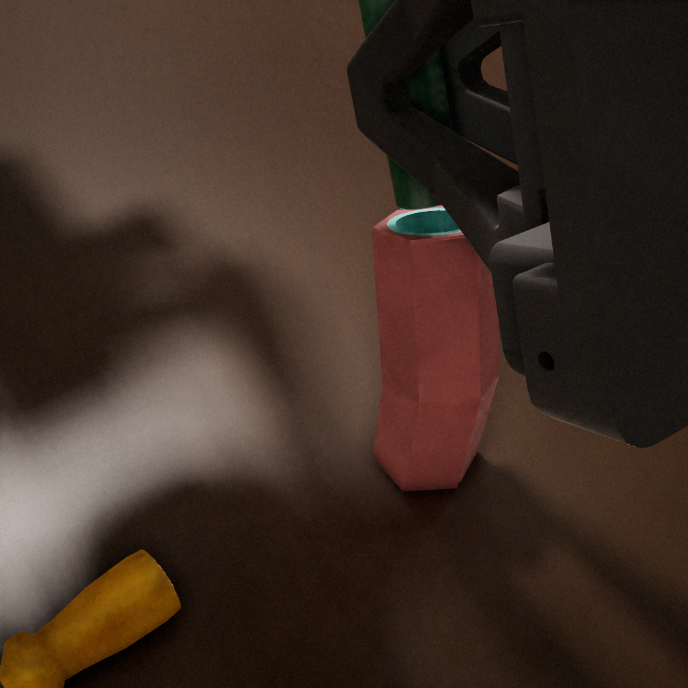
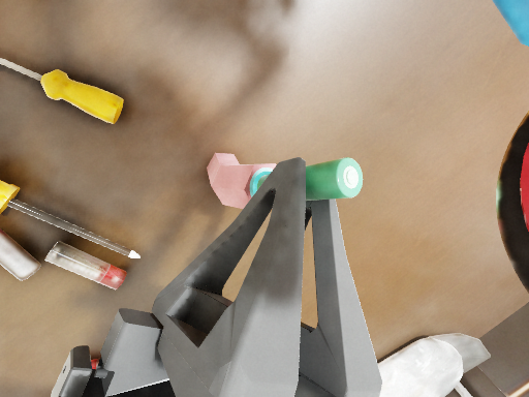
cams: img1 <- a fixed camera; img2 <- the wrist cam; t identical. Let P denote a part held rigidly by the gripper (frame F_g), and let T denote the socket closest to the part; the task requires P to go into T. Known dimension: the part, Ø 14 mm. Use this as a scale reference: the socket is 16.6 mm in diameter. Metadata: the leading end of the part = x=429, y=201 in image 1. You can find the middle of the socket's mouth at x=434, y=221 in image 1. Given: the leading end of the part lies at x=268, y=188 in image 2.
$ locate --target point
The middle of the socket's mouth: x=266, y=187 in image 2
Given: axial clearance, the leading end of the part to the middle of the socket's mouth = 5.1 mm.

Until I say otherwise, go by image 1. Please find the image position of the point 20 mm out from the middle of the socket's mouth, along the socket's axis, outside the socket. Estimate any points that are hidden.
x=429, y=127
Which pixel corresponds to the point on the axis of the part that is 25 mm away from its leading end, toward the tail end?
x=408, y=80
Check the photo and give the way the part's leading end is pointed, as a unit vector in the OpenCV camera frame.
[0.20, 0.92, 0.33]
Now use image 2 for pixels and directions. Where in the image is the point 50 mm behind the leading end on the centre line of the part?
x=352, y=177
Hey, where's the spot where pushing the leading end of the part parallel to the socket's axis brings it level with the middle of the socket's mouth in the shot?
x=262, y=188
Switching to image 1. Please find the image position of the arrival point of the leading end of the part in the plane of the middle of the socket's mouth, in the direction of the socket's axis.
x=430, y=224
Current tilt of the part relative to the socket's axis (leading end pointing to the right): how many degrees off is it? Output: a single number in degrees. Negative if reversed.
7
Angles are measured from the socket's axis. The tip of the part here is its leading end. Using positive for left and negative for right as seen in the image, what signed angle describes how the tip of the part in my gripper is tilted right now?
-7°
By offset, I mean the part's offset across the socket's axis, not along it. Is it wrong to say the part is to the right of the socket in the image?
Yes
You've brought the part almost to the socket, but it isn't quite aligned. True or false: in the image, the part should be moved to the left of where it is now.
False
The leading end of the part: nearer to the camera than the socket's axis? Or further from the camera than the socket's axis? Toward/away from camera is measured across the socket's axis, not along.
Nearer
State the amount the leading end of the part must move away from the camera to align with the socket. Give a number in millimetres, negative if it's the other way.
2.5
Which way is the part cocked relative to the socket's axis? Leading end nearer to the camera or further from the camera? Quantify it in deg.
Nearer, 3 degrees
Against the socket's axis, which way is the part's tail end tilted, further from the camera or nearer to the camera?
Further
